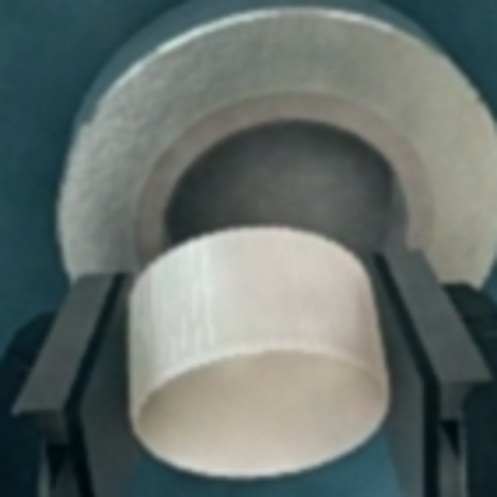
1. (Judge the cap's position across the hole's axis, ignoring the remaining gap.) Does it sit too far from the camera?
Yes.
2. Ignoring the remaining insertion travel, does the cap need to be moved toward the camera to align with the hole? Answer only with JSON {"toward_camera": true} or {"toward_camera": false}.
{"toward_camera": true}
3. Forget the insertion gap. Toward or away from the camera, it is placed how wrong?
Too far away from the camera
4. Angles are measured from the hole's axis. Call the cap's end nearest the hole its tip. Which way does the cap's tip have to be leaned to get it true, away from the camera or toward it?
Away
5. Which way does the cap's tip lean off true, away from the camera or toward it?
Toward
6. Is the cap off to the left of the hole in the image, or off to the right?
It's off to the left.
